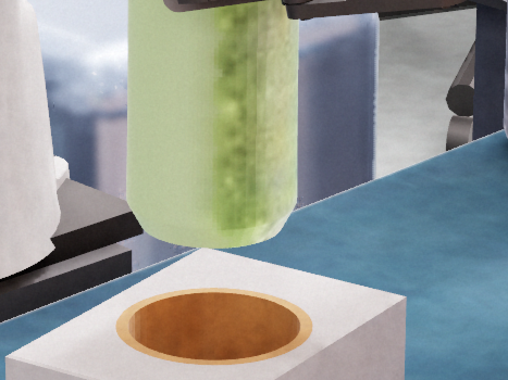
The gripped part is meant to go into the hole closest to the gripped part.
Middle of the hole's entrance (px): (214, 325)
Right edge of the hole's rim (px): (301, 325)
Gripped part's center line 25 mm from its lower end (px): (212, 153)
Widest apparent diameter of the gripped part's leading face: 145 px
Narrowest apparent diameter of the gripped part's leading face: 52 px
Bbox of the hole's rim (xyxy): [128, 292, 300, 359]
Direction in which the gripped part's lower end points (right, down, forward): [0.00, 0.92, 0.38]
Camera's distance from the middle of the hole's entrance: 108.6 cm
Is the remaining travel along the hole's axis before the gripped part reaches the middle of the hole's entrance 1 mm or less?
No
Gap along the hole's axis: 33.7 mm
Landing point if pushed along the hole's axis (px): (211, 315)
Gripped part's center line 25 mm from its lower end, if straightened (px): (211, 153)
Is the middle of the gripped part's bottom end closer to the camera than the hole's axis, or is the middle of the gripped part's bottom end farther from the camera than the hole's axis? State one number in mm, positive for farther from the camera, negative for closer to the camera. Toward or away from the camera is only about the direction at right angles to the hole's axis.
8.5
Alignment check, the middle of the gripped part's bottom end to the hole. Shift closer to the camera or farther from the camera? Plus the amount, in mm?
8.5 mm closer
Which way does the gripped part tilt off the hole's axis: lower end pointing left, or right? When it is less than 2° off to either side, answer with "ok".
ok
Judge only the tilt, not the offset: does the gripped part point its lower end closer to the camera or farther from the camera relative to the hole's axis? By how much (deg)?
0°
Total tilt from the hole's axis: 1°
